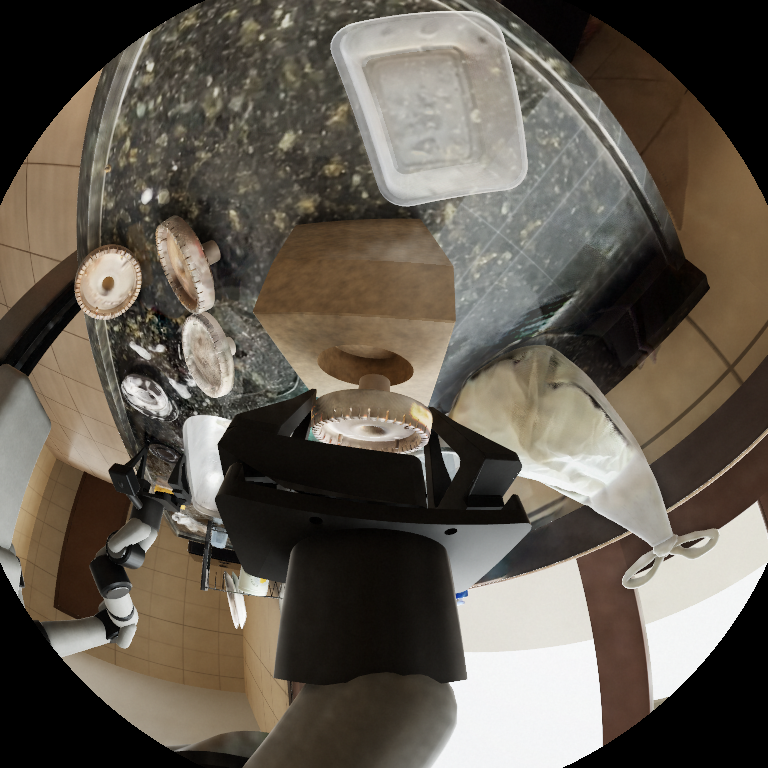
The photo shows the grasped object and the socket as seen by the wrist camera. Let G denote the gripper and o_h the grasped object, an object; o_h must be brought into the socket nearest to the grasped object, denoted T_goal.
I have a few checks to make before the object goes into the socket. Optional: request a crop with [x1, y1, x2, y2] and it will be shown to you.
[260, 280, 450, 470]
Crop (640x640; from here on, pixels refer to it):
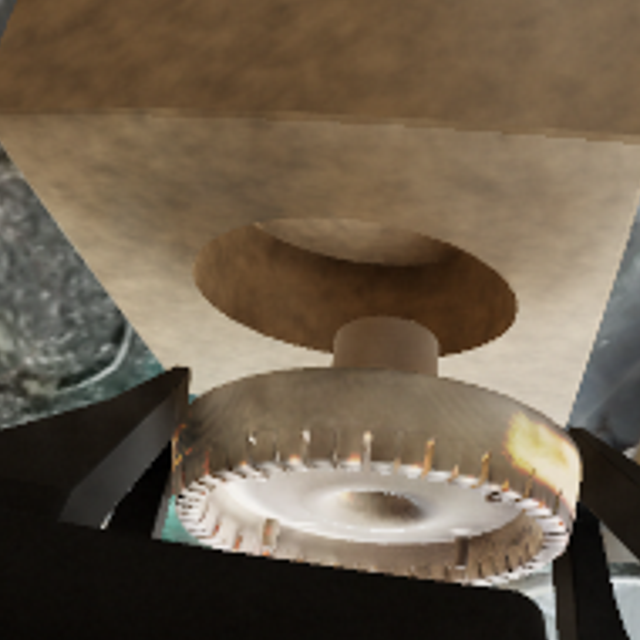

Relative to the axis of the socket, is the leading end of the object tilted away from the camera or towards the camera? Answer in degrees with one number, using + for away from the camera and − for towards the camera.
+8

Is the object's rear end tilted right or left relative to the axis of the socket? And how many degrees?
1° right

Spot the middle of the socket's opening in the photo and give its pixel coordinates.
(353, 298)

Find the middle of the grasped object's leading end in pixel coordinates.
(387, 341)

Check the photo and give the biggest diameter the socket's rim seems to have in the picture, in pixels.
328

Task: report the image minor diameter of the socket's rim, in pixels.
135

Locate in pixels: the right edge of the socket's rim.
(514, 320)

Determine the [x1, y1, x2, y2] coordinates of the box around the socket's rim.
[192, 218, 517, 359]

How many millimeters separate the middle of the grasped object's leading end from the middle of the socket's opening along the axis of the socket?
7.2 mm

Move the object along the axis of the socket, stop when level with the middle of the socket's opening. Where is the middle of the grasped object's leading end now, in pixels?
(391, 305)
